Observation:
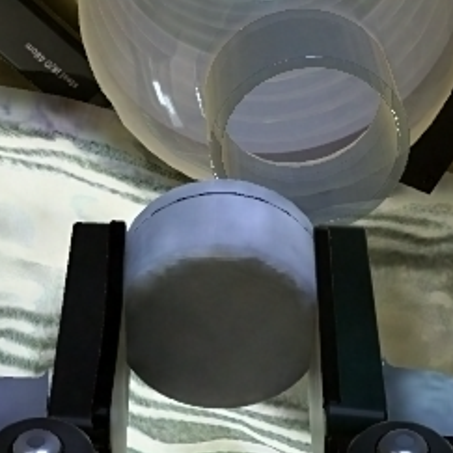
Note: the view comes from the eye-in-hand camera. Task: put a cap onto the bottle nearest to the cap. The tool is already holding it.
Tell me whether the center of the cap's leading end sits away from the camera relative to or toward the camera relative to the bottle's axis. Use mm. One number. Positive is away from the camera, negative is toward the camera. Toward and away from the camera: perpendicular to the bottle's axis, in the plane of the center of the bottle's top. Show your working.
Leading end at (221,263), bottle at (310,150)
Gap along the axis ≈ 3.2 mm
Pushed straight on, it lands at (220,250)
Its miss has a component of 86.8 px away from the camera
Scale that way ≈ 6.65 px/mm
Offset = 86.8 / 6.65 = 13.1 mm
So: 13.1
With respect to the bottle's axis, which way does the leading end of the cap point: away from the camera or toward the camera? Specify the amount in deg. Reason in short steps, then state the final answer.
Leading end at (221,263)
10 mm back along its center line: (220,307)
If it were straight, that would be at (225,305)
The difference has a component of 2.1 px away from the camera
At about 6.62 px/mm, that's 2.1 / 6.62 = 0.3 mm
Its rear end leans asin(0.3 / 10) = 2° that way, so its leading end points toward the camera
So: 2° toward
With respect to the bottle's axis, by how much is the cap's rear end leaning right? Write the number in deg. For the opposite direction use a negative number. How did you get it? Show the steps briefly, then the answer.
Leading end at (221,263)
10 mm back along its center line: (220,307)
If it were straight, that would be at (225,305)
The difference has a component of 5.0 px left
At about 7.94 px/mm, that's 5.0 / 7.94 = 0.6 mm
Its rear end leans asin(0.6 / 10) = 3° that way, so its leading end points right
So: -3
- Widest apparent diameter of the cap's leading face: 202 px
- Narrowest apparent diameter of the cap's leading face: 164 px
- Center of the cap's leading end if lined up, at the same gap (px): (312,161)
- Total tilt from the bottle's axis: 4°
